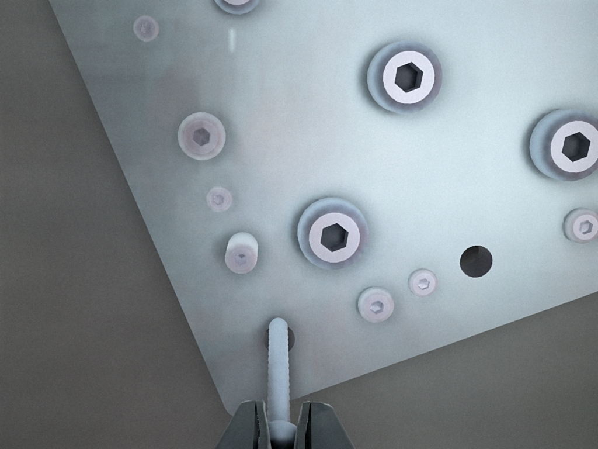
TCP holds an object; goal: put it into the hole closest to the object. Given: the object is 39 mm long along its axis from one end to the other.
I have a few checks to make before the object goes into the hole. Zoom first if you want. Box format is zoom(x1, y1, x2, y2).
zoom(170, 249, 370, 449)
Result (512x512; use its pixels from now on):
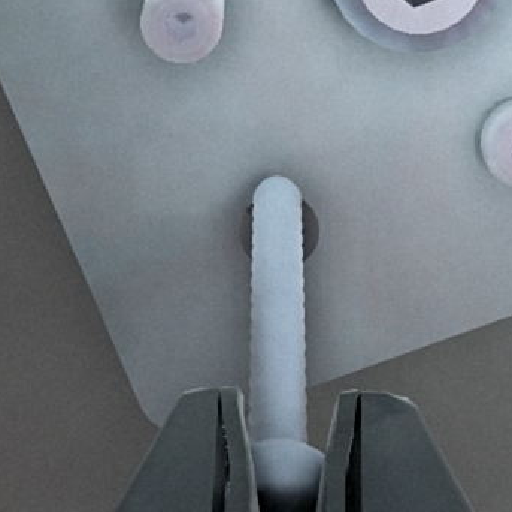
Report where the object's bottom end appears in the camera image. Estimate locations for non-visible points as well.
(277, 193)
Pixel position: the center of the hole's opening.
(279, 231)
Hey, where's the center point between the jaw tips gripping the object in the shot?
(279, 494)
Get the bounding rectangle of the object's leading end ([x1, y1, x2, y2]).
[253, 172, 301, 214]
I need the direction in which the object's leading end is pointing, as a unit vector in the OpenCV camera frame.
[-0.03, -0.35, 0.94]
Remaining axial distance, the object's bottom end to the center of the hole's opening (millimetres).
2 mm
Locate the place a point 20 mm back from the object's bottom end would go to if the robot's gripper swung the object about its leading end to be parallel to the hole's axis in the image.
(281, 302)
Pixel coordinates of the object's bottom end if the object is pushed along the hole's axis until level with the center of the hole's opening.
(276, 186)
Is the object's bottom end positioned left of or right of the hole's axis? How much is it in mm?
0 mm
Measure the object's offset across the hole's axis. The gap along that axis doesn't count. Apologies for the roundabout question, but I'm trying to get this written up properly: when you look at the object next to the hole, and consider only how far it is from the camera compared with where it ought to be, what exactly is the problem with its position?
It's too close to the camera
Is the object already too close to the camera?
Yes
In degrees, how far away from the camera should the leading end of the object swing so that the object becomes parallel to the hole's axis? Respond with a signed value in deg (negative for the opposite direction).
+9
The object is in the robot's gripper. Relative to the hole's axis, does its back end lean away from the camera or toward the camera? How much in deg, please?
9° away
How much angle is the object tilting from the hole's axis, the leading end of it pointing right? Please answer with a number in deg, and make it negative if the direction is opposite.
+1
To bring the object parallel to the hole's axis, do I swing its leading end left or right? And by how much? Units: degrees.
1° left
